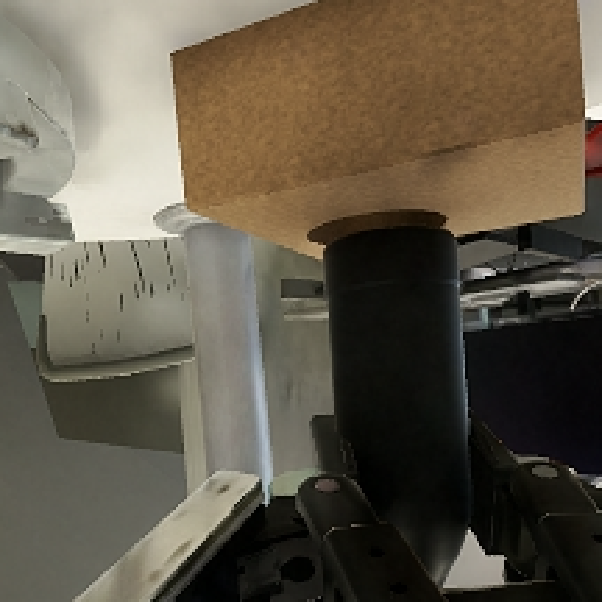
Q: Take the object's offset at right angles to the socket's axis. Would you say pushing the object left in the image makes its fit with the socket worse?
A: No
